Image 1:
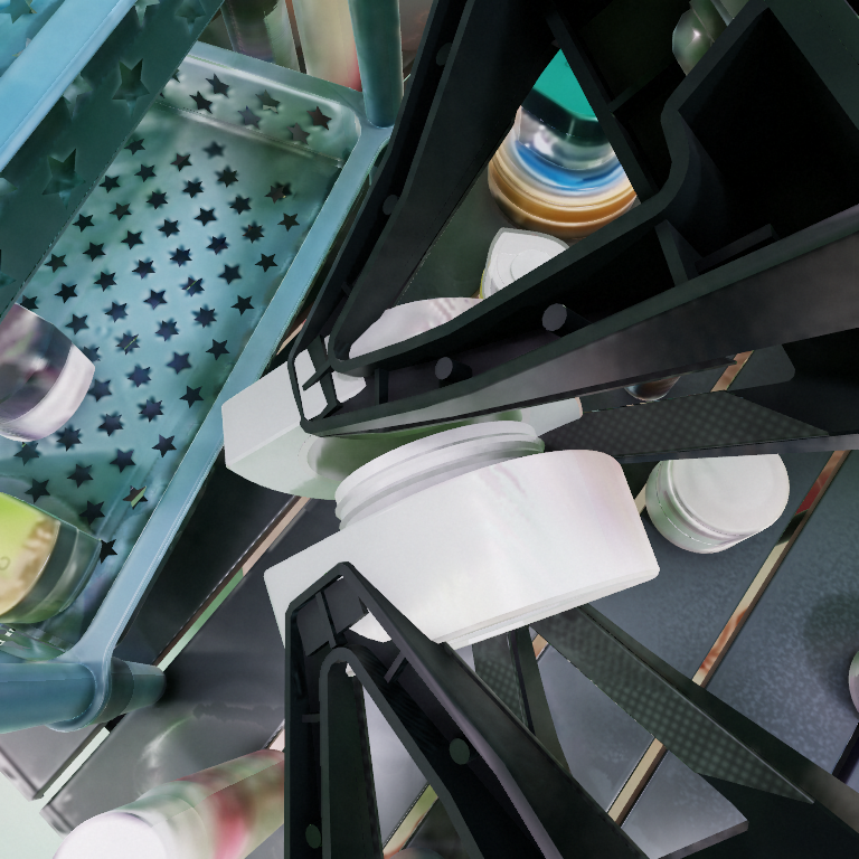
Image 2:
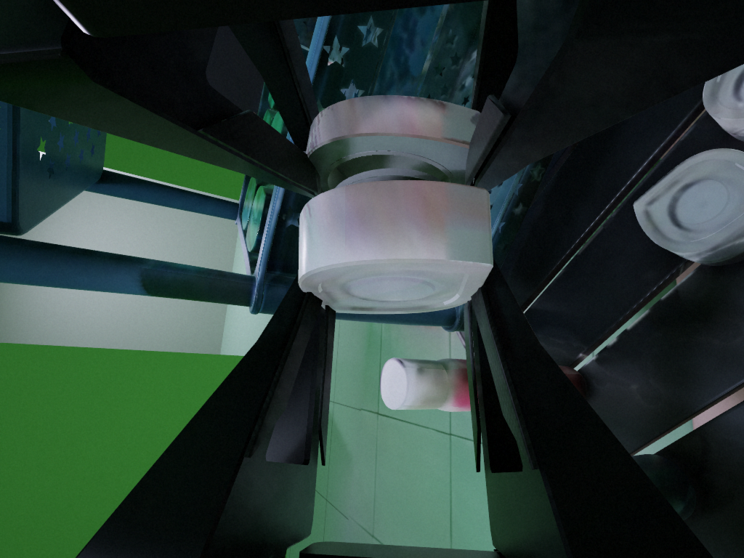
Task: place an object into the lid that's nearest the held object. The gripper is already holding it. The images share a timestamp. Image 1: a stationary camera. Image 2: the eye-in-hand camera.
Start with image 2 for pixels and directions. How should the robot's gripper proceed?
Tilt the object's tail end 5.1° left and 3.7° away from the camera, pivoting on its leading end. Move the object 1 mm left and 2 mm away from the camera. Then push it straight in.
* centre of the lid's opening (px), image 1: (416, 444)
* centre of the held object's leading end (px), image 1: (436, 468)
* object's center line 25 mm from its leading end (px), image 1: (485, 611)
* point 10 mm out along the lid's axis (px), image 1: (428, 498)
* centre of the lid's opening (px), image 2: (389, 190)
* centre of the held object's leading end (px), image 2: (390, 202)
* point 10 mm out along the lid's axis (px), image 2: (386, 220)
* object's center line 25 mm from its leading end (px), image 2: (391, 283)
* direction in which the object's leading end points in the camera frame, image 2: [0.00, -0.96, 0.30]
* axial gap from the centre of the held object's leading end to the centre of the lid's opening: 5 mm
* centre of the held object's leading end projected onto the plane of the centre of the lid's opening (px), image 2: (391, 186)
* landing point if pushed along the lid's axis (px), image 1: (429, 439)
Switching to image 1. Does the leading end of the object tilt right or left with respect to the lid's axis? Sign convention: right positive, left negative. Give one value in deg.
-5.6
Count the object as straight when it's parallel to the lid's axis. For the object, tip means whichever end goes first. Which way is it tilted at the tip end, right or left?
left
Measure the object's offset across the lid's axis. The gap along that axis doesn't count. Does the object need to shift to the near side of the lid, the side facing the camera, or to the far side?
far
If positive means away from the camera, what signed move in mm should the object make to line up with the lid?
+1 mm
